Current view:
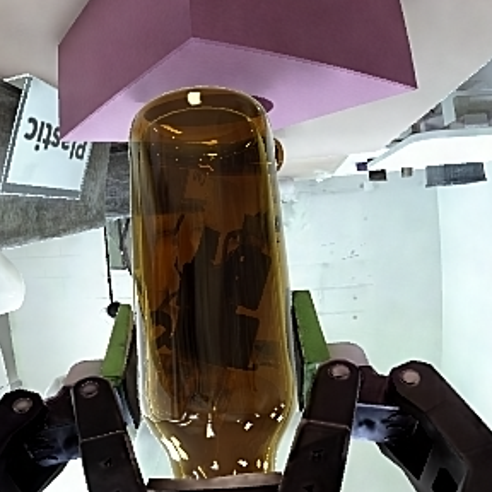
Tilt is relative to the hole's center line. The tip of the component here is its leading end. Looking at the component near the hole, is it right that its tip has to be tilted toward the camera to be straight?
Yes

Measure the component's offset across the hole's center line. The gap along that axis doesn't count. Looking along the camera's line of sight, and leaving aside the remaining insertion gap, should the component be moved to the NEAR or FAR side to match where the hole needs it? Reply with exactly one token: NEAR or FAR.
FAR

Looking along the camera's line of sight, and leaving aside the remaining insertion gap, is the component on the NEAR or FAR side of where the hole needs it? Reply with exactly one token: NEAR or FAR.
NEAR

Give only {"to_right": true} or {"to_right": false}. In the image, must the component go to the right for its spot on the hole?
{"to_right": true}
